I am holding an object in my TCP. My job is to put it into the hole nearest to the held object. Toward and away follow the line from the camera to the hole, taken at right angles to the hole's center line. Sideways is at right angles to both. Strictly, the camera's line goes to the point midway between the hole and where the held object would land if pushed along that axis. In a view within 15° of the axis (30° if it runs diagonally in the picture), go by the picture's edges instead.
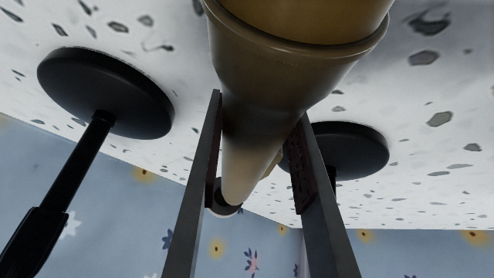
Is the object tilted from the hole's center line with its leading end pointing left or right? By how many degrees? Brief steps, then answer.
Leading end at (234, 195)
50 mm back along its center line: (239, 179)
If it were straight, that would be at (242, 180)
The difference has a component of 3.3 px left
At about 1.15 px/mm, that's 3.3 / 1.15 = 2.9 mm
Its rear end leans asin(2.9 / 50) = 3° that way, so its leading end points right
So: right, 3 degrees
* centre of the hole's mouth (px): (224, 195)
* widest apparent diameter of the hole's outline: 22 px
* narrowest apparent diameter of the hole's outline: 22 px
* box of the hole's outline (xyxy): [213, 184, 235, 206]
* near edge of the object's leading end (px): (229, 204)
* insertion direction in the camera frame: [-0.19, 0.47, 0.86]
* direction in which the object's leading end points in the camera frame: [-0.14, 0.49, 0.86]

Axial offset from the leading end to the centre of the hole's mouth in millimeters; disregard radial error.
Unclear from this far: probably 5 to 31 mm. A closer look would settle it.
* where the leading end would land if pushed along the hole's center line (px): (232, 197)
